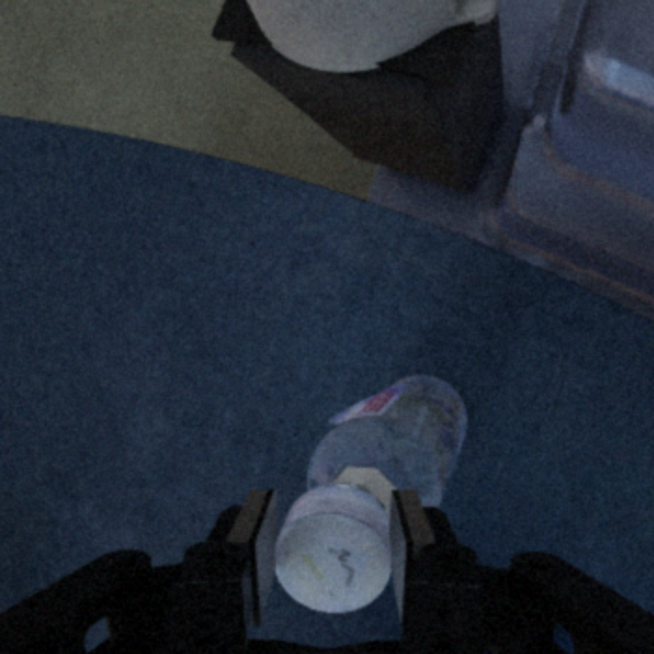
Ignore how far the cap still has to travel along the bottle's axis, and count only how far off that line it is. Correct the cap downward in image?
Yes
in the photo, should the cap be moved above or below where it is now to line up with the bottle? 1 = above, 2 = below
2
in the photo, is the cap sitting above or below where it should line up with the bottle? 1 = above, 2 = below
1
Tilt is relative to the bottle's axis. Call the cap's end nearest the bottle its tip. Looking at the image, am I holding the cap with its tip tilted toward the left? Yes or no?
Yes
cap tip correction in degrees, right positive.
12
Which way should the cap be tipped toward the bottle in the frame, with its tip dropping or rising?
dropping
